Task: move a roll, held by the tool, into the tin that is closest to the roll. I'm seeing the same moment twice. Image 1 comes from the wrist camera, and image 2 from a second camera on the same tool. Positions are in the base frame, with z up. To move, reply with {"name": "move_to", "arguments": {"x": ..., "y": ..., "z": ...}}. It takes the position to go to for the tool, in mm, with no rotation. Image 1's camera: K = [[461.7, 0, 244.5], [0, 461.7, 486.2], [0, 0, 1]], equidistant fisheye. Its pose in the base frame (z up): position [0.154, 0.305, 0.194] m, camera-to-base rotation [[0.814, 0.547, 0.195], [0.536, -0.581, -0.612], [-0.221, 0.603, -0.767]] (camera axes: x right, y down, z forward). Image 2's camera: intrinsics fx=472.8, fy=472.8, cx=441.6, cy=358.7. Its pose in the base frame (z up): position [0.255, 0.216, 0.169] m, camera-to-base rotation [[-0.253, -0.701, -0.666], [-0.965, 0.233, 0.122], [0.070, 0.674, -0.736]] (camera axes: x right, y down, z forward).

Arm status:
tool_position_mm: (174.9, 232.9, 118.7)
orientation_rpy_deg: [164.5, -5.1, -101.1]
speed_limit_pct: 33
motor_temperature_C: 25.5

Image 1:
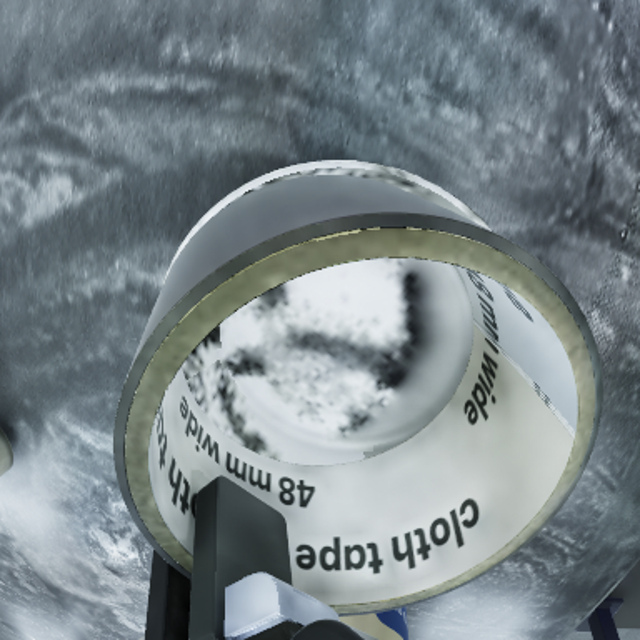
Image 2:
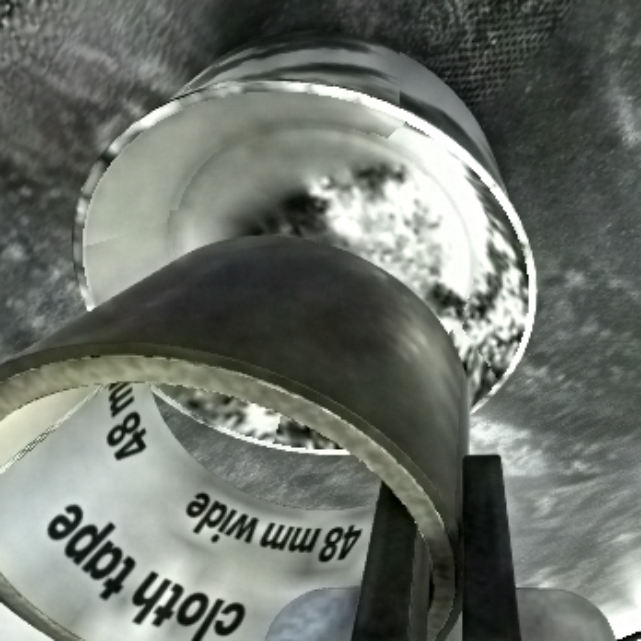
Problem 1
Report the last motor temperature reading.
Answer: 25.5 C
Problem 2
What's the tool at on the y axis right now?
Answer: 232.9
